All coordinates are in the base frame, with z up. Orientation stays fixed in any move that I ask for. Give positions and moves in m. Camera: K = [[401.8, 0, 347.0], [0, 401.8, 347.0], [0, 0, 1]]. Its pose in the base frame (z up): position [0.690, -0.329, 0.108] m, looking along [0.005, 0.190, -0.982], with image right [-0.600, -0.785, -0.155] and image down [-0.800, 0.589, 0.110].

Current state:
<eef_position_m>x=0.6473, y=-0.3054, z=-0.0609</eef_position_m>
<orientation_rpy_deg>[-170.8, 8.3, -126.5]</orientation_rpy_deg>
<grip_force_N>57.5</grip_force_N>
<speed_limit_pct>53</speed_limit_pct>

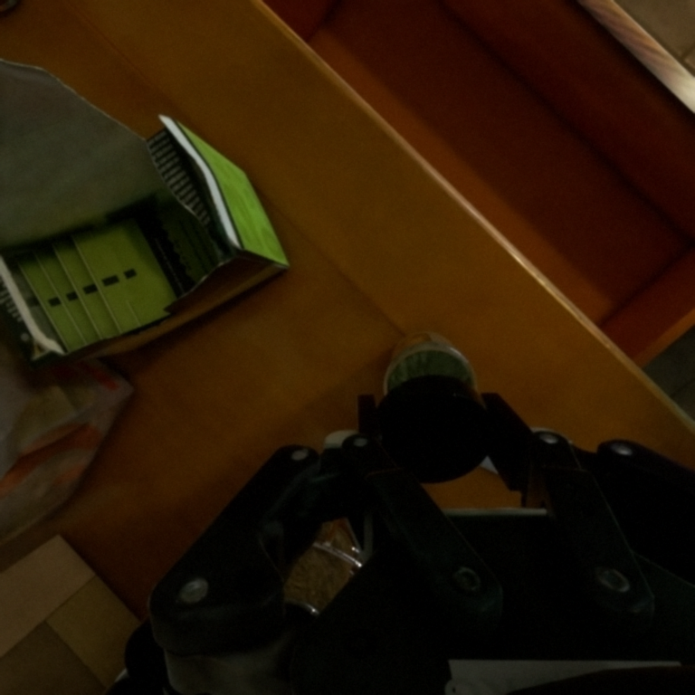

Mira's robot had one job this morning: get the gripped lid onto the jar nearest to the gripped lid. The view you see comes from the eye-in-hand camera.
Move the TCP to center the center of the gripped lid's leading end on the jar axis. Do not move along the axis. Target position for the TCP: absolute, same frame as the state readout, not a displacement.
x=0.6531, y=-0.3114, z=-0.0609

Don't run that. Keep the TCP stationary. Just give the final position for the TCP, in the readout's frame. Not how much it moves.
x=0.6473, y=-0.3054, z=-0.0609
